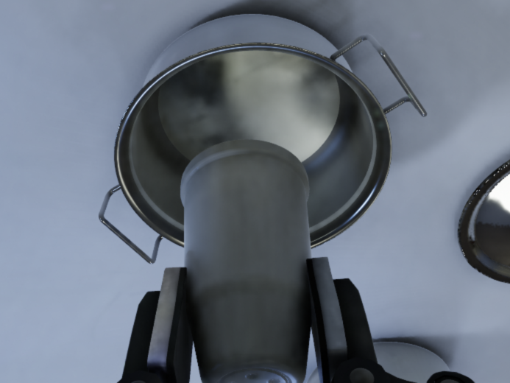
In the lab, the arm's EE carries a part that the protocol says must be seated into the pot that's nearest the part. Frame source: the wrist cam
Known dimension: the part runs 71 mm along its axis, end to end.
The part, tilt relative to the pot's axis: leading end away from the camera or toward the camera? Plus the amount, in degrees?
Toward, 6°

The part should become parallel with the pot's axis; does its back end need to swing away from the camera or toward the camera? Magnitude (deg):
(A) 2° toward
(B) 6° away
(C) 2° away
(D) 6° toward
D

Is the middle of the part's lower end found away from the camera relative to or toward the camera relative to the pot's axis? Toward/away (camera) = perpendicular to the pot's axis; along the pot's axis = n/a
Away

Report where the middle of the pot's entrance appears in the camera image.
[253, 166]

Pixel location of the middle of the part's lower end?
[244, 184]

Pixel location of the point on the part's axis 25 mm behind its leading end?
[247, 240]

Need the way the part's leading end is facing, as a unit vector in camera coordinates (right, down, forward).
[-0.02, -0.62, 0.78]

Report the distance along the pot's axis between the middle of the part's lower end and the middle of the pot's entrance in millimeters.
3.5 mm

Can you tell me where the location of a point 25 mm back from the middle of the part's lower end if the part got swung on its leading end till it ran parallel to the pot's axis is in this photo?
[246, 235]

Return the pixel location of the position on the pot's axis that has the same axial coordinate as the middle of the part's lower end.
[253, 172]

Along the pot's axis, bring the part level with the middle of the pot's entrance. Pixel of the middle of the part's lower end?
[244, 177]
